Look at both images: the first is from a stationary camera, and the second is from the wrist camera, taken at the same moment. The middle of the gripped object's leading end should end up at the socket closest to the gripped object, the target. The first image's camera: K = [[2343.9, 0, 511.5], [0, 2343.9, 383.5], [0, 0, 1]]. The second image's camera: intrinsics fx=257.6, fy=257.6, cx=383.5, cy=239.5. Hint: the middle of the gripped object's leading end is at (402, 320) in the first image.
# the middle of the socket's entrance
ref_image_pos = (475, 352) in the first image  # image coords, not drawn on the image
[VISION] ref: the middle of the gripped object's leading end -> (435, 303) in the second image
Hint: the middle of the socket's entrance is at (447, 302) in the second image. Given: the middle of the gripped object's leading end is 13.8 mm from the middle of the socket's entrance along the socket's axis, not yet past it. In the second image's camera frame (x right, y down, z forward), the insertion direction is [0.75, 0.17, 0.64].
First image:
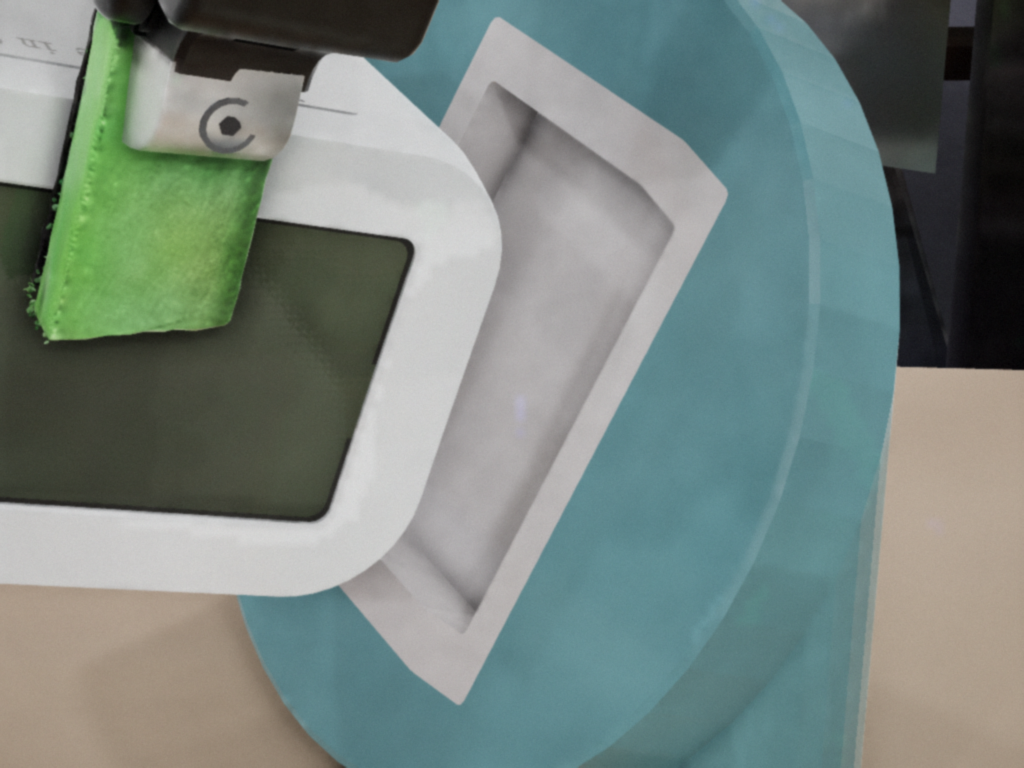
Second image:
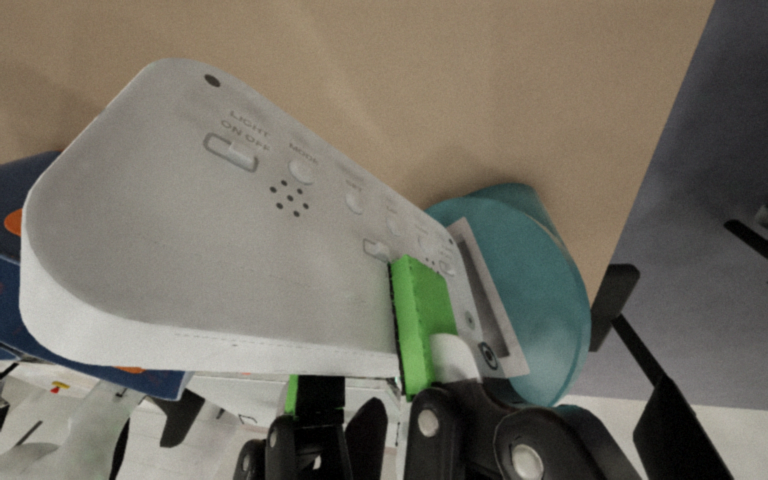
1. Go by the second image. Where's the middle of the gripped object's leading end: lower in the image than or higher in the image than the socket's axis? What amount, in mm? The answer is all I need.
Lower, 0.8 mm
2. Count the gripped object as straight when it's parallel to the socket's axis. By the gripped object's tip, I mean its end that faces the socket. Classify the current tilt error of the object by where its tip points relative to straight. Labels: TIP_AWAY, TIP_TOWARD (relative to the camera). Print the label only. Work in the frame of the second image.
TIP_AWAY
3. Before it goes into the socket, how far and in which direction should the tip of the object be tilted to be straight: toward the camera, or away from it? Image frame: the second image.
4° toward the camera
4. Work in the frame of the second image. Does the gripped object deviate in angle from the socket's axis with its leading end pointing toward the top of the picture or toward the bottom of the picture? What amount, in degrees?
Down, 11 degrees
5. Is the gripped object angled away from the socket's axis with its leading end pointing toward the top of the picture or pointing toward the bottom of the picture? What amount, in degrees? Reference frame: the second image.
Down, 11 degrees
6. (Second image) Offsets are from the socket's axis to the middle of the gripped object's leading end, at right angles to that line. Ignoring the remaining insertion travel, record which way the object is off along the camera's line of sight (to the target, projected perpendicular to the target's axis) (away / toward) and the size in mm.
Toward, 2.0 mm
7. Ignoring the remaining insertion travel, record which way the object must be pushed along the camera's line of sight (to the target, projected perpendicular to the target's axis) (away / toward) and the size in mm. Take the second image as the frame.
Away, 2.0 mm
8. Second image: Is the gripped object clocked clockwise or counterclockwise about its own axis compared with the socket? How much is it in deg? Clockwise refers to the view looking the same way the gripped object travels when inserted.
Clockwise, 1 degree
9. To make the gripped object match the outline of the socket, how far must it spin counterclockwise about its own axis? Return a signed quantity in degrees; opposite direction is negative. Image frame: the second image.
1
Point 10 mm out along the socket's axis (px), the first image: (423, 339)
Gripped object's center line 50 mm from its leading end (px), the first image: (67, 281)
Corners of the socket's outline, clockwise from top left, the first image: (491, 75), (681, 215), (459, 646), (300, 471)
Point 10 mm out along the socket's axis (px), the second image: (436, 302)
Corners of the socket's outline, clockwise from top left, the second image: (404, 266), (461, 232), (511, 357), (432, 373)
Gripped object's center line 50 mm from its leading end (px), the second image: (370, 280)
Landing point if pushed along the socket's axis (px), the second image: (450, 304)
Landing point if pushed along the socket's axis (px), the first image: (474, 339)
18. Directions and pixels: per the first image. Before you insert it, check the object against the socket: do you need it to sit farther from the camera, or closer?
Closer
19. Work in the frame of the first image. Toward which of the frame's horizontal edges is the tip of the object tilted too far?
Toward the top edge
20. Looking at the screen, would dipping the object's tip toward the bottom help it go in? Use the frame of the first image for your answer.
Yes
